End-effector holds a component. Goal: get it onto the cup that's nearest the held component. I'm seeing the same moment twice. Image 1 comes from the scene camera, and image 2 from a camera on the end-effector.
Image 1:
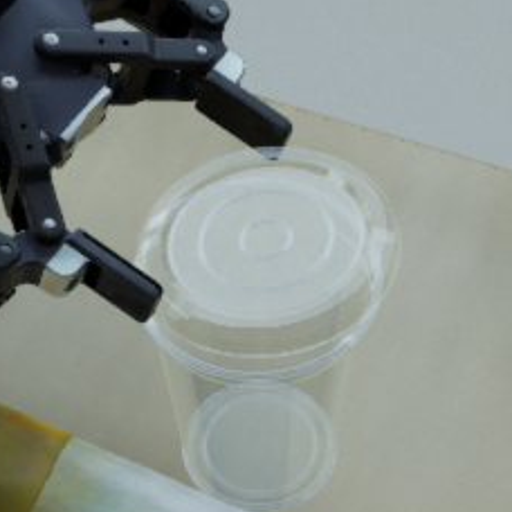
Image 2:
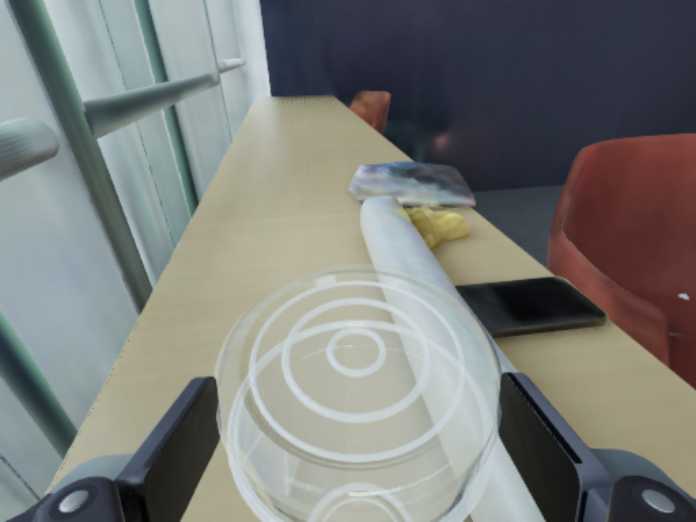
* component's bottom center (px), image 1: (268, 254)
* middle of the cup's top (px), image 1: (257, 273)
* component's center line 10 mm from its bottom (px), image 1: (265, 235)
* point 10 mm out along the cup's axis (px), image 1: (257, 256)
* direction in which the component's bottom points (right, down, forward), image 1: [0.09, 0.68, 0.73]
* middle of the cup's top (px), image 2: (359, 400)
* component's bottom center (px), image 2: (356, 364)
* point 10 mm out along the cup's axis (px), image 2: (359, 382)
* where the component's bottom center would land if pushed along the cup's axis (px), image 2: (357, 390)
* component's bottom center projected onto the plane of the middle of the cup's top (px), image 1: (268, 276)
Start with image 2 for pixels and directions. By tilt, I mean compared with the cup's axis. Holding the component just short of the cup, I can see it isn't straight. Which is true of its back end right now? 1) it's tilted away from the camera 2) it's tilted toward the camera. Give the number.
2
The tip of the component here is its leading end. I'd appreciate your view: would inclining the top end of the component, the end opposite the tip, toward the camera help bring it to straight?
No
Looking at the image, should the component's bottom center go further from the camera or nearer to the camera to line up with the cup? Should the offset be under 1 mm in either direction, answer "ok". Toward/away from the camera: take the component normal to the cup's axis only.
nearer
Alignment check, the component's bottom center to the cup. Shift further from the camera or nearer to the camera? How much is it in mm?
4.4 mm nearer
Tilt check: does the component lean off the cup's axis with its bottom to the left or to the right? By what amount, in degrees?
0°
